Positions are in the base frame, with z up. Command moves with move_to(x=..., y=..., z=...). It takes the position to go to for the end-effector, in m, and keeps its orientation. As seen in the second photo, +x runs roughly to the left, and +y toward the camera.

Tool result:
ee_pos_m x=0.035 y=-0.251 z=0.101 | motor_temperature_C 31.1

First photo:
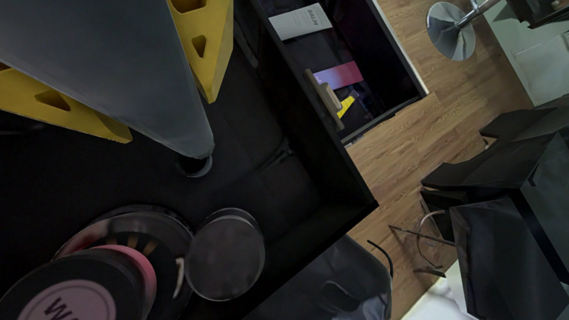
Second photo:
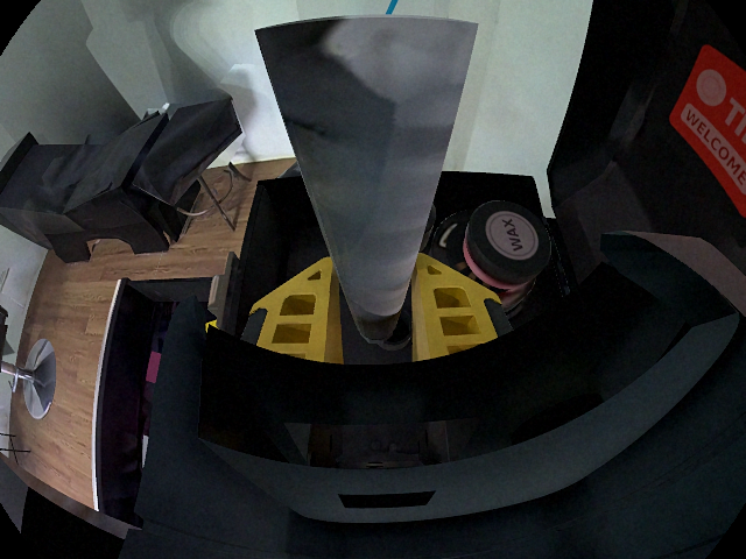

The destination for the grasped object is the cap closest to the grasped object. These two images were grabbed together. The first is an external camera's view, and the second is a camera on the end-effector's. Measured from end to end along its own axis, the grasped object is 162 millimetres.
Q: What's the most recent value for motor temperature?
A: 31.1 C
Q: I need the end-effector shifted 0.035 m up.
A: move_to(x=0.035, y=-0.251, z=0.136)
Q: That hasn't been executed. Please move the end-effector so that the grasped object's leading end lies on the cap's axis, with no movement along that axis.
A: move_to(x=0.025, y=-0.256, z=0.101)
